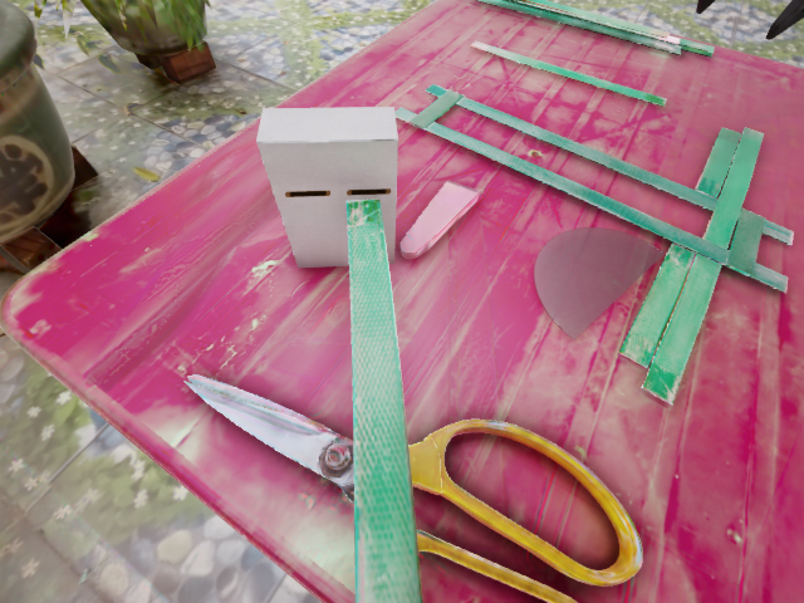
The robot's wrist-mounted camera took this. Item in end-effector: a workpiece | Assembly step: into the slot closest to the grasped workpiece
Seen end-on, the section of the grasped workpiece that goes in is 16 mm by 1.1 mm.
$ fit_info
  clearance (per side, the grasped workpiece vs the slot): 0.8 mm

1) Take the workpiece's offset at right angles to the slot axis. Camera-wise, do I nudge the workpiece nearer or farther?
farther
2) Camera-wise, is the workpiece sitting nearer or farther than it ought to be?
nearer
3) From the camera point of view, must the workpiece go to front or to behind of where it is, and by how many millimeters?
To behind, 5.9 mm
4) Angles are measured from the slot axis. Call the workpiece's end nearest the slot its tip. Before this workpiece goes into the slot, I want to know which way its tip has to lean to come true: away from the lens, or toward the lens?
Toward the lens
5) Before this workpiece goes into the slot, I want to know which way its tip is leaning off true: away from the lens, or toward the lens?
Away from the lens
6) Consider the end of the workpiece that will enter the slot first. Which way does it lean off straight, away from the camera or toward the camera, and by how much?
Away from the camera, 4°
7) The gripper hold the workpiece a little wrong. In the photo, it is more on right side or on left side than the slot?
Left side
